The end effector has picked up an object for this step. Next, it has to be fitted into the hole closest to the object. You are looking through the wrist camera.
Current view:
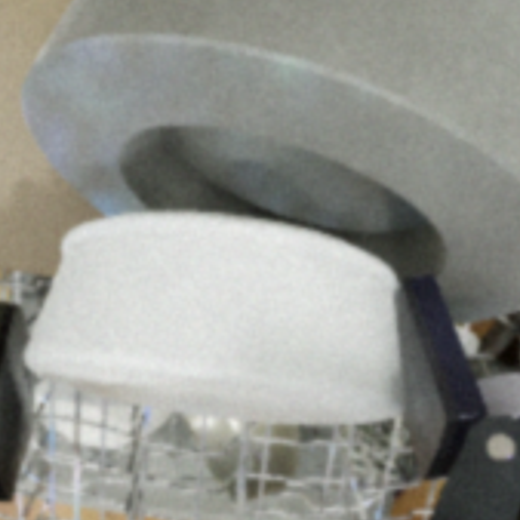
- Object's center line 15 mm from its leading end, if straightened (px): (203, 334)
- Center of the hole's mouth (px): (276, 223)
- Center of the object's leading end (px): (229, 268)
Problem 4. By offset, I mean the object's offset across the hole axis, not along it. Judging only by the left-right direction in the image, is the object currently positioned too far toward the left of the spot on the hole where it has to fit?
Yes
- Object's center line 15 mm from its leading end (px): (220, 338)
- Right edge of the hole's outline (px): (435, 277)
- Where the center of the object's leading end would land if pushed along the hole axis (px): (251, 214)
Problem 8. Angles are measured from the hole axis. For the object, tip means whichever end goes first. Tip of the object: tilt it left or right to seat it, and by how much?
Right by 13.3°
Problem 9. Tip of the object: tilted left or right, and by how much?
Left by 13.3°
